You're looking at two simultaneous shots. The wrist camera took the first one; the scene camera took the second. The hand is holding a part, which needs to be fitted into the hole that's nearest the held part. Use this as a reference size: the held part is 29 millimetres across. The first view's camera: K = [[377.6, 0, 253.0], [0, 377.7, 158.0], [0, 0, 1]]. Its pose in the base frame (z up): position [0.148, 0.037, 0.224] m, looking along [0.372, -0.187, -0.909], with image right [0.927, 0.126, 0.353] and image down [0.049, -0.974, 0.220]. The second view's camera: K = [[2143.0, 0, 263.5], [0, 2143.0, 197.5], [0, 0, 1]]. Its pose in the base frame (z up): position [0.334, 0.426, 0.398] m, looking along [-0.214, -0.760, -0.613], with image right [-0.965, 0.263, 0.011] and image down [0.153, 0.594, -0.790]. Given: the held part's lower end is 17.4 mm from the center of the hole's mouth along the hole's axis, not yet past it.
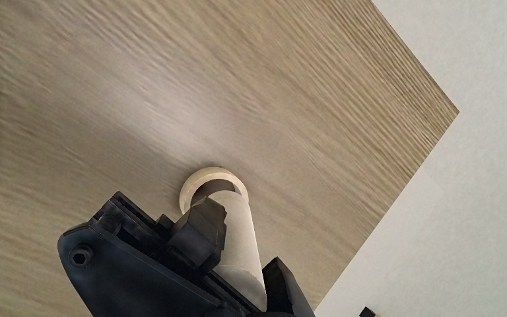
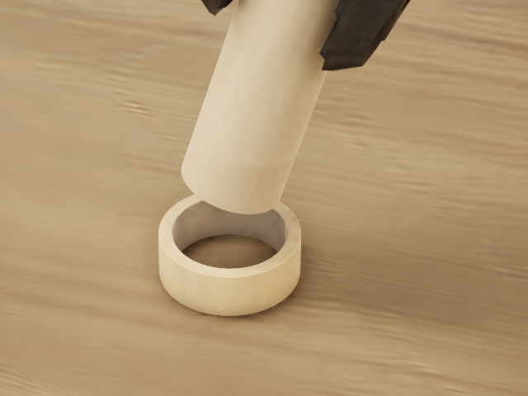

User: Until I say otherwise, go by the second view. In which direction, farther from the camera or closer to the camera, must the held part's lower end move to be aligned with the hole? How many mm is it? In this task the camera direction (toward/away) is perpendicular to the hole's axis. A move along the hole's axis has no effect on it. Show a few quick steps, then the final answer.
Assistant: The second view: leading end at (230, 183), hole at (229, 231)
The first view: leading end at (225, 215), hole at (217, 205)
Let g be the gap along the axis, d the offset away from the second view's camera, and s the offset to the right in the second view
s ≈ 0.2 mm
In the second view it looks 13.5 mm out along the axis: 0.78 g + 0.63 d = 13.5
In the first view it looks -0.1 mm across the axis (right is positive): -0.84 d - 0.55 s = -0.1
Solving: g = 17.3 mm, d = 0.0 mm
=> 0.0 mm

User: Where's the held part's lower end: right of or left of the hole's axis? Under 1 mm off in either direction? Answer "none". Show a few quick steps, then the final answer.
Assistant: Leading end at (230, 183), hole at (229, 231)
Gap along the axis ≈ 17.4 mm
Pushed straight in, it lands at (230, 231)
Its miss has a component of 0.9 px right
Scale that way ≈ 3.5 px/mm
Offset = 0.9 / 3.5 = 0.3 mm
=> none

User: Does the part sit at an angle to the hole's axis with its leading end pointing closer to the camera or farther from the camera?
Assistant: closer

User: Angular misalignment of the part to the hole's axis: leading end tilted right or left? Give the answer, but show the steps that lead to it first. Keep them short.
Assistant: Leading end at (230, 183)
50 mm back along its center line: (283, 34)
If it were straight, that would be at (230, 34)
The difference has a component of 53.1 px right
At about 3.74 px/mm, that's 53.1 / 3.74 = 14.2 mm
Its back end leans asin(14.2 / 50) = 16° that way, so its leading end points left
=> left
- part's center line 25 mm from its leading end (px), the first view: (224, 231)
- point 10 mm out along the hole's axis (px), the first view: (221, 210)
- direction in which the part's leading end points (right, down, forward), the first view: [-0.07, -0.18, 0.98]
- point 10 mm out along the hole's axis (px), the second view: (229, 203)
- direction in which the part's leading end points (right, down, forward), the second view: [-0.29, 0.79, 0.53]
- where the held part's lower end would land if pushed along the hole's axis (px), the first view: (216, 204)
